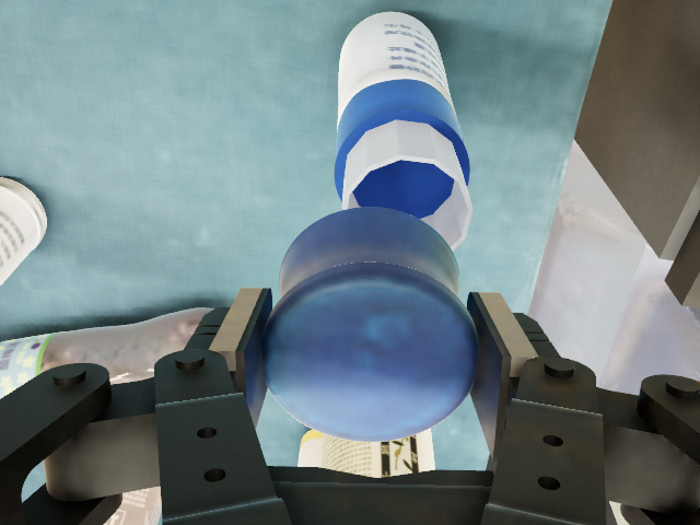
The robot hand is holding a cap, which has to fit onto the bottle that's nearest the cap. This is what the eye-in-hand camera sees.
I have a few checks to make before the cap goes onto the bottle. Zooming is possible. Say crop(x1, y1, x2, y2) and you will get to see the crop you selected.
crop(170, 50, 520, 400)
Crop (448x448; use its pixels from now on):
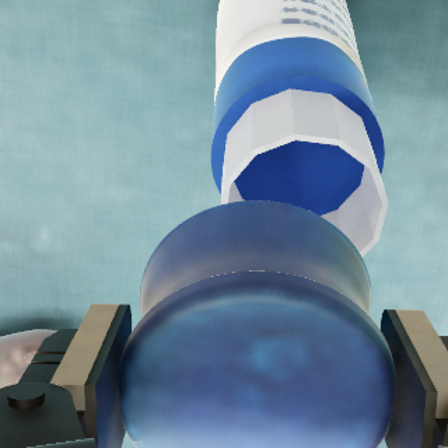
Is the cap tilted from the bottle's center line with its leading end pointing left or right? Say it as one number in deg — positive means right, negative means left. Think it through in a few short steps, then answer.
Leading end at x=255, y=301
30 mm back along its center line: x=256, y=399
If it were straight, that would be at x=256, y=400
The difference has a component of 0.0 px left
At about 5.8 px/mm, that's 0.0 / 5.8 = 0.0 mm
Its tail end leans asin(0.0 / 30) = 0° that way
So: 0
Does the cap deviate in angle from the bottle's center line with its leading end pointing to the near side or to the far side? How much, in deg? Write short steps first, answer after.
If it were straight, the cap would be seen about 35° from end-on
It's seen about 34° from end-on
Its tail end leans 35 - 34 = 1° to the near side, so its leading end points to the far side
So: Far side, 1 degree
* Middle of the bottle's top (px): x=303, y=212
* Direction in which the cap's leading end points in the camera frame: [0.02, -0.53, 0.85]
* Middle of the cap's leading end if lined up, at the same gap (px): x=311, y=293
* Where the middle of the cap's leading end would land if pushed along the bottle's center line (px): x=254, y=219
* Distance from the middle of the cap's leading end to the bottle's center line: 11.5 mm
